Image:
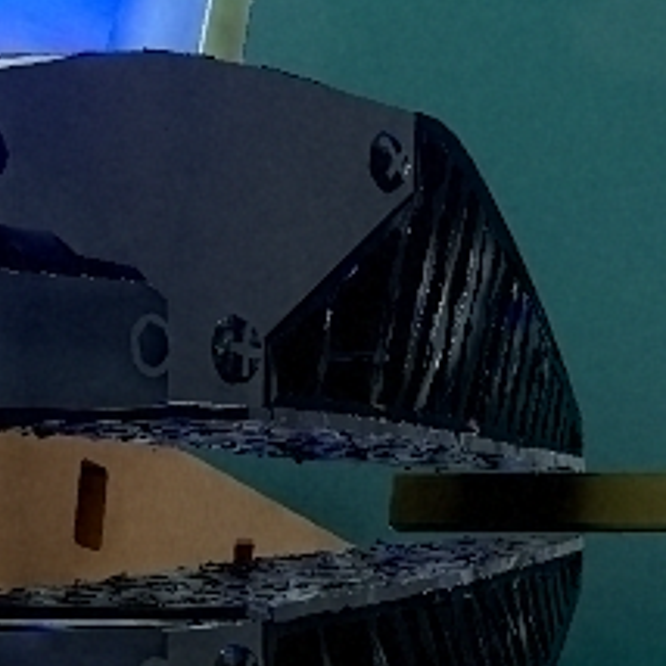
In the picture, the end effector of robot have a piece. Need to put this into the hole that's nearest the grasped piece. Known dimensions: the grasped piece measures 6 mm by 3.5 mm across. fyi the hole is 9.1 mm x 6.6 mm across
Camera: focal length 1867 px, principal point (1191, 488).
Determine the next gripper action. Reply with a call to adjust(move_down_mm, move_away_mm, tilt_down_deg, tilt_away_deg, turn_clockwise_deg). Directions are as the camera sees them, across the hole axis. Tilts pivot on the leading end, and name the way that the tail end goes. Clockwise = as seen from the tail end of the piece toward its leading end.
adjust(0.4, 3.3, 0, 0, 0)
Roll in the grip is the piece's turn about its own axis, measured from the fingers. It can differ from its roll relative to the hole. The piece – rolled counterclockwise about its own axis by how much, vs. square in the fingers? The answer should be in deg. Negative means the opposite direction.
-12
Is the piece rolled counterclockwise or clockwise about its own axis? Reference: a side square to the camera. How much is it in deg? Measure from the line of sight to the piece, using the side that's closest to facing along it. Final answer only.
clockwise, 11°
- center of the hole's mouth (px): (91, 505)
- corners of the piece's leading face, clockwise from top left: (391, 471), (400, 478), (397, 533), (387, 527)
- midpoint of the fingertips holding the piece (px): (541, 503)
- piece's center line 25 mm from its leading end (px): (639, 502)
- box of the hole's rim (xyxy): [72, 456, 108, 553]
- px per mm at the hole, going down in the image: 9.6
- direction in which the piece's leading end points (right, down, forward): [-0.99, 0.00, -0.14]
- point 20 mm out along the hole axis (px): (293, 505)
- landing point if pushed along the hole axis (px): (76, 501)
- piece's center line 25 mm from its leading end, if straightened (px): (639, 503)
